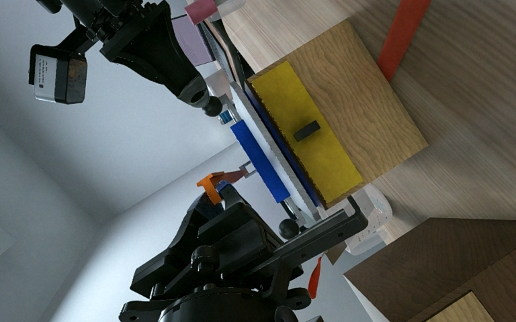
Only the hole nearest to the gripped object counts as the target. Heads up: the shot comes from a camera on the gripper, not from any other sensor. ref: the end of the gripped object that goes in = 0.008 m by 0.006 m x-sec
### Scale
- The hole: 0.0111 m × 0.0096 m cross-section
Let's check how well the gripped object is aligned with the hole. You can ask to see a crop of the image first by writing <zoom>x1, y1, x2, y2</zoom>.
<zoom>200, 130, 300, 230</zoom>
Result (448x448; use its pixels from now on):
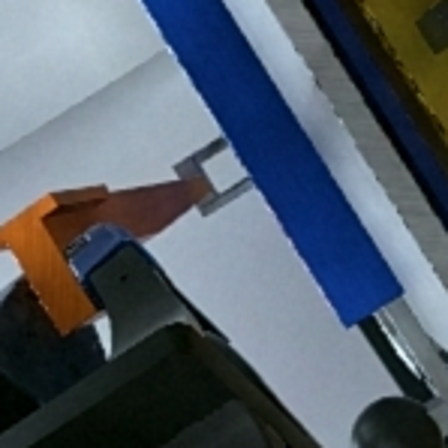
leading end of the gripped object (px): (196,191)
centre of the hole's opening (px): (226,168)
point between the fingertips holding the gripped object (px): (84,244)
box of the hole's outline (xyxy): [198, 140, 254, 195]
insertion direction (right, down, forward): [-0.02, 0.03, 1.00]
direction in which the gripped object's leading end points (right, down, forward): [0.24, -0.02, 0.97]
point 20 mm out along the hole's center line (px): (225,167)

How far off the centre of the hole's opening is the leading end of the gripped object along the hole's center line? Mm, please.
Hard to tell from nearly end-on: roughly 0 to 13 mm. A look from the side would settle it.
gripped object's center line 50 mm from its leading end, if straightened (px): (188,195)
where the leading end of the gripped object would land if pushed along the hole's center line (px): (196,191)
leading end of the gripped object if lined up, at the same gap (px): (226,168)

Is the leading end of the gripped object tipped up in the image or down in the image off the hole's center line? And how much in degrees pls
up, 3°

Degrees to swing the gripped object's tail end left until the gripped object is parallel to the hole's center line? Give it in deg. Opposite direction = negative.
-15

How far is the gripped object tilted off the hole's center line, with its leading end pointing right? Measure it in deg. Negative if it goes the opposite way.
15

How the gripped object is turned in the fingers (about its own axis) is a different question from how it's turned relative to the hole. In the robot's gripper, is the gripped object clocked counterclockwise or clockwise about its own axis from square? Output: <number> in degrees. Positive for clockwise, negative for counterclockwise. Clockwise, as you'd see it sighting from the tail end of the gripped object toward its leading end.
1

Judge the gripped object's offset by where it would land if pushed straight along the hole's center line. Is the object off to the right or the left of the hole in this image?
The left

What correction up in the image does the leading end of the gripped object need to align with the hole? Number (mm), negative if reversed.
6.2
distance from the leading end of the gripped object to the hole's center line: 10.0 mm
